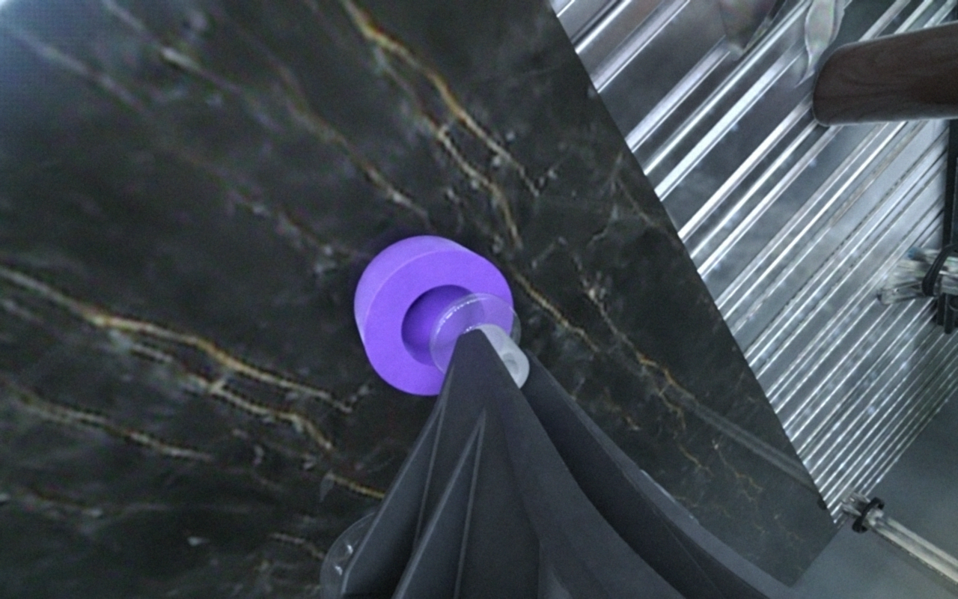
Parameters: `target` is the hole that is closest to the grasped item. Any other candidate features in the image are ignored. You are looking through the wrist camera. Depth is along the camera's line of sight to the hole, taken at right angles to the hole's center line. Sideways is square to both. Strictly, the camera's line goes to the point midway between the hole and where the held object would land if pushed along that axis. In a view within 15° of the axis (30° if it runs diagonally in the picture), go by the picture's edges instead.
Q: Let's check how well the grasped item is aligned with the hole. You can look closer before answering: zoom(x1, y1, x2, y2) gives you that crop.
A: zoom(370, 260, 560, 450)
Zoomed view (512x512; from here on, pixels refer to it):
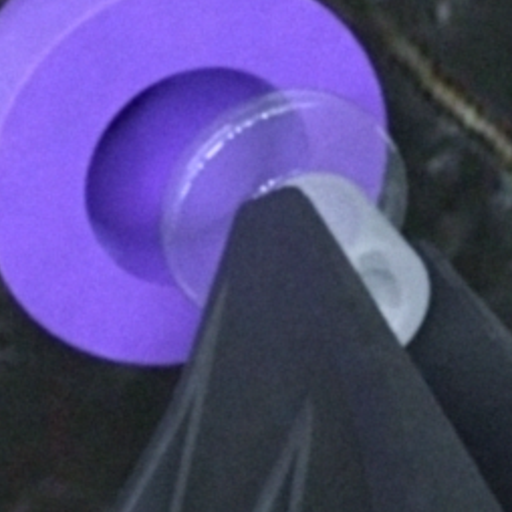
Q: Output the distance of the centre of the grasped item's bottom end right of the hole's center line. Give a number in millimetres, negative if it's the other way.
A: 6
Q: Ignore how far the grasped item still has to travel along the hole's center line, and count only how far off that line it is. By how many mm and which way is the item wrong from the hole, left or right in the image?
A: 6 mm right
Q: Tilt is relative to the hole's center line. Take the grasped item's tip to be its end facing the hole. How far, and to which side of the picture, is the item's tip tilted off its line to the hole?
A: 3.1° to the right
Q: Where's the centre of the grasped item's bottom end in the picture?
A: (279, 203)
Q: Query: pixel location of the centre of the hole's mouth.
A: (203, 180)
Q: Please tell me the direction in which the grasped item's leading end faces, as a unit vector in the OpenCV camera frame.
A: [-0.36, -0.35, 0.86]
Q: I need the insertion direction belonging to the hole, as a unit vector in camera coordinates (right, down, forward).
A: [-0.40, -0.32, 0.86]
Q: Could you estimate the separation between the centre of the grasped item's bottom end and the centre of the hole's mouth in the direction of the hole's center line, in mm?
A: 17 mm
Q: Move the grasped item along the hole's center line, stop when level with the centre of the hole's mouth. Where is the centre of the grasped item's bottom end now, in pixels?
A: (239, 162)
